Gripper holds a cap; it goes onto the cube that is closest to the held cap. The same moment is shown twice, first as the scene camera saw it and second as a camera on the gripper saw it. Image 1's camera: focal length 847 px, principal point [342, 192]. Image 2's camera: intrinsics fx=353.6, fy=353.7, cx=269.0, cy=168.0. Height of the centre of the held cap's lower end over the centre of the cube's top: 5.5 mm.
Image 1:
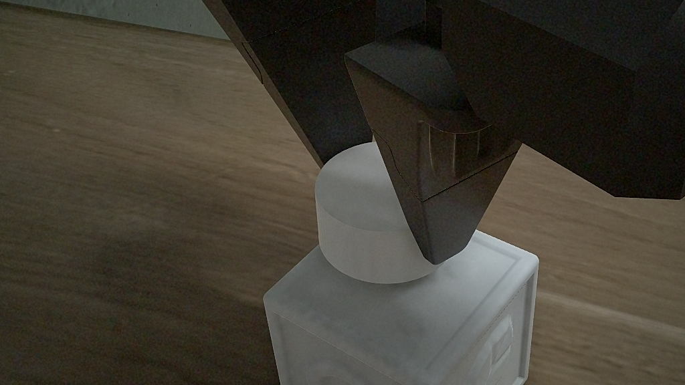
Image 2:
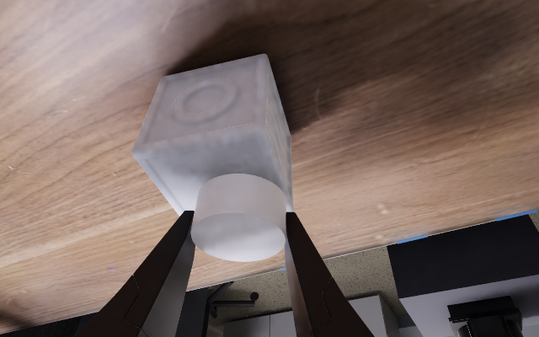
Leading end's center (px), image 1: [387, 234]
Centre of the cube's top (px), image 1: [401, 275]
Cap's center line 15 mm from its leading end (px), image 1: [386, 191]
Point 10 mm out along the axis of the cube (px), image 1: [400, 248]
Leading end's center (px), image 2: [242, 202]
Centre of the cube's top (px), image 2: [218, 185]
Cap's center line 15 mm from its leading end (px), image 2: [238, 233]
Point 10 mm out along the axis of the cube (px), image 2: [216, 205]
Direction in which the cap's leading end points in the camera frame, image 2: [0.04, -0.75, 0.66]
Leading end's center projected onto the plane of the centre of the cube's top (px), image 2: [243, 191]
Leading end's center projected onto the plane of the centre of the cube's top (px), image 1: [388, 249]
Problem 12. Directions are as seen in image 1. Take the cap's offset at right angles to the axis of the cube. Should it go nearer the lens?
Yes
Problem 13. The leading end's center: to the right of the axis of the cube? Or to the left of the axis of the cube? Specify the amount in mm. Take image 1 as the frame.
Left, 3.1 mm
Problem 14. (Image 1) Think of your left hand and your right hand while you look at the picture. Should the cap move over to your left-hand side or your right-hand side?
It should move over to the right-hand side.
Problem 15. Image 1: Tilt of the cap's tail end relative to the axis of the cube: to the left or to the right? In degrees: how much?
Right, 1°
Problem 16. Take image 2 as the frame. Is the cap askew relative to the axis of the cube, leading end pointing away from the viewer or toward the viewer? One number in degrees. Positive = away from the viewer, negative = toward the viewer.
-1
